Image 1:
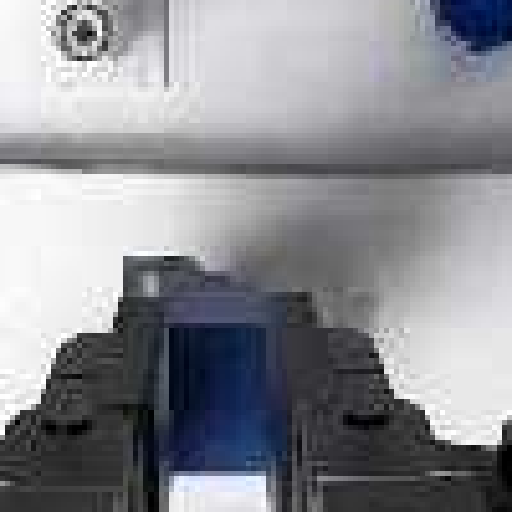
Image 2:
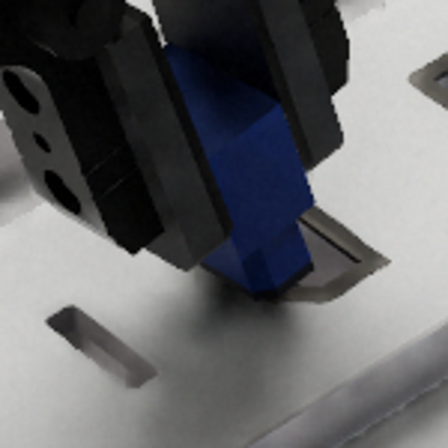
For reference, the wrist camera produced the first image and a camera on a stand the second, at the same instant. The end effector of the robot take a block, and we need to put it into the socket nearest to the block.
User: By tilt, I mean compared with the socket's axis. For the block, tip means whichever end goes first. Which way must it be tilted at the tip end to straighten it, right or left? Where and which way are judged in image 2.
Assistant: left
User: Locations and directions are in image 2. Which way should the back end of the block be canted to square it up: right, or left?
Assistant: It should be canted right.
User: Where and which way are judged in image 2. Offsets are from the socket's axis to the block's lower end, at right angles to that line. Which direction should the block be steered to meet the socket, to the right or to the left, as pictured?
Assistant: It should be steered to the right.
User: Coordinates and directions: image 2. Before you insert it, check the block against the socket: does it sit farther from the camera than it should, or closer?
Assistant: Closer
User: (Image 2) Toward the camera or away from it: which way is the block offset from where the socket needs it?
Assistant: Toward
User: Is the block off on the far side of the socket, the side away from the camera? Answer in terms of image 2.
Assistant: No
